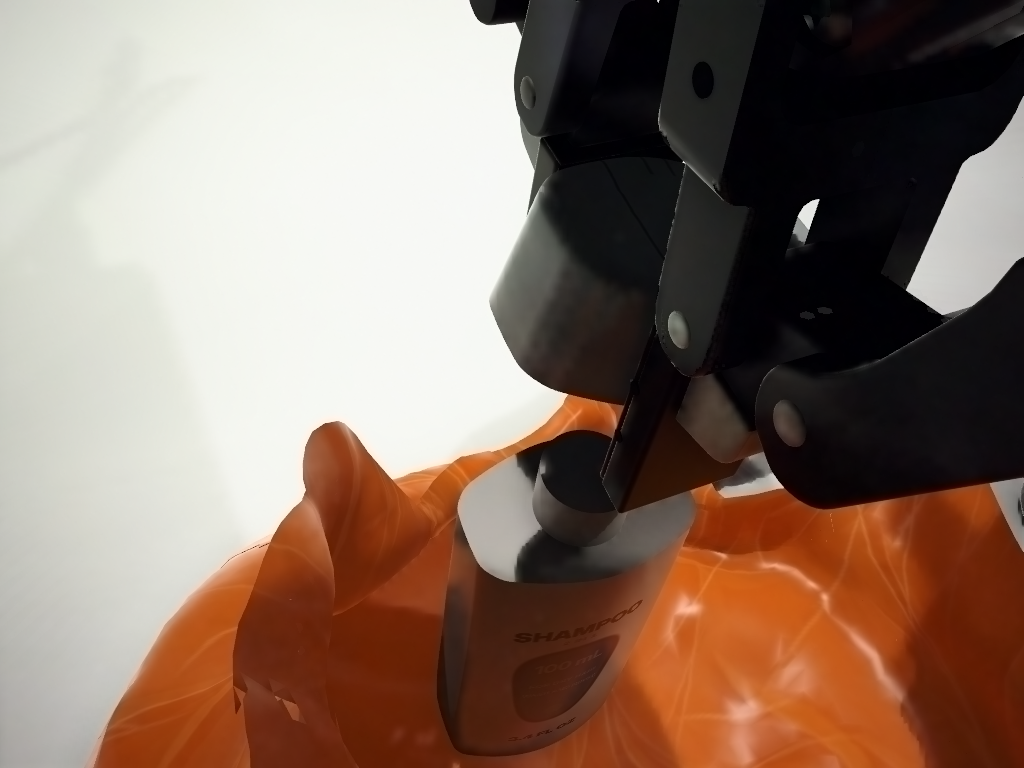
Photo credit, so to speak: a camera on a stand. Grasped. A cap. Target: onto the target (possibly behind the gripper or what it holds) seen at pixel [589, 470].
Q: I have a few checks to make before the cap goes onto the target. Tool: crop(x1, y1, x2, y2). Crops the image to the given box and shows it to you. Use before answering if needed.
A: crop(380, 160, 870, 650)
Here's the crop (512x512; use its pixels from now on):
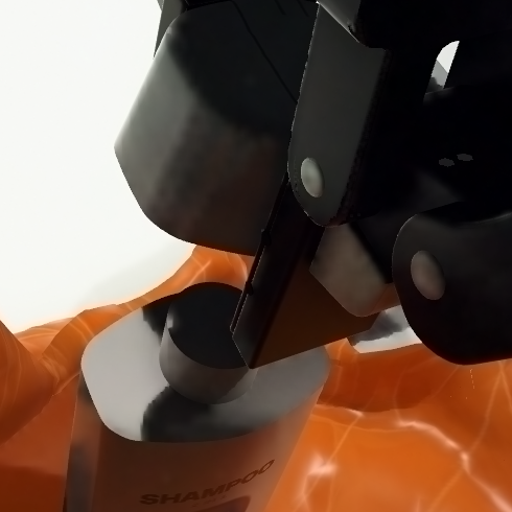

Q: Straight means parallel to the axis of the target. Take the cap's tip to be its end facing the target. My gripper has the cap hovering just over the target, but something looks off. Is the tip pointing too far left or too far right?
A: Too far left.

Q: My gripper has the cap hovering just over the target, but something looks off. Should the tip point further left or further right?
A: Further right.

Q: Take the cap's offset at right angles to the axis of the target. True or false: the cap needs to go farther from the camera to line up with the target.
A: False

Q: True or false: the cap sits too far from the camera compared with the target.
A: True

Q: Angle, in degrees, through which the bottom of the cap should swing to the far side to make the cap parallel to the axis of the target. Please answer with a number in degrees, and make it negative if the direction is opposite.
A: +7.0

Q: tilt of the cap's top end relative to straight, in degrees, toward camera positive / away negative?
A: -7.0°
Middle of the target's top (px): [218, 324]
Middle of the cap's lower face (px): [261, 177]
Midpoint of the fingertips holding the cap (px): [246, 238]
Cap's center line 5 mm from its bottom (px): [276, 153]
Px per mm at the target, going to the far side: 4.7
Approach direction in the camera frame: [-0.10, 0.64, 0.76]
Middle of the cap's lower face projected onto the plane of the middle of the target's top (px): [221, 313]
